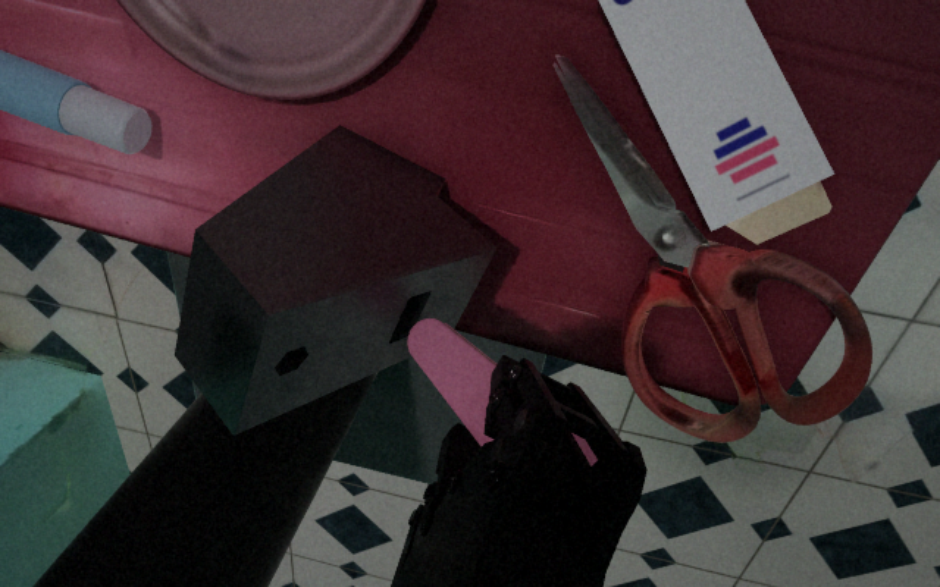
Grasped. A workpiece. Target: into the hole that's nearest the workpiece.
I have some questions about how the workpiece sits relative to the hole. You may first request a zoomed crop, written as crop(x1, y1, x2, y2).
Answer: crop(350, 240, 520, 410)
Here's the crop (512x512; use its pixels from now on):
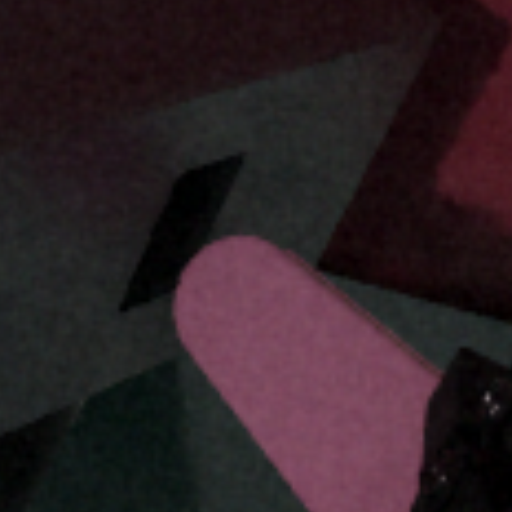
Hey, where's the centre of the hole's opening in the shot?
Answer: [181, 233]
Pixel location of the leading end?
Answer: [207, 263]
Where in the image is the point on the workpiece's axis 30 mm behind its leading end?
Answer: [364, 429]
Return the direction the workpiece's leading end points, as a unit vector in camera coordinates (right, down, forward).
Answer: [-0.65, -0.62, 0.43]
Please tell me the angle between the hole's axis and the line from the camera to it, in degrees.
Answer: 66 deg
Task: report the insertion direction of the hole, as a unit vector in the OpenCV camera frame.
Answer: [-0.68, -0.63, 0.37]
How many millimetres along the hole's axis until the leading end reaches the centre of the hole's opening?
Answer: 5.9 mm
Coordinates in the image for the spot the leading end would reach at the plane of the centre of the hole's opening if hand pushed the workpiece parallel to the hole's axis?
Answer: [177, 233]
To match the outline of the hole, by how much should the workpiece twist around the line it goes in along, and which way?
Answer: Anticlockwise, 31°.
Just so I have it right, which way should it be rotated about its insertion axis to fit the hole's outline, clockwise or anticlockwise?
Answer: Anticlockwise
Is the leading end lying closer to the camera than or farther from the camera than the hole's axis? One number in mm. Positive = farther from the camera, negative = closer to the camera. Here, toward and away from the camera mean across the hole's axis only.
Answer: -1.0
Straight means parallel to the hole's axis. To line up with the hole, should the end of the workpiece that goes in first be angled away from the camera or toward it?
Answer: toward
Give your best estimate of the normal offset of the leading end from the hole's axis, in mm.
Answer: 1.1 mm
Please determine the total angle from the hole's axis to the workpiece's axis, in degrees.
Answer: 4 deg
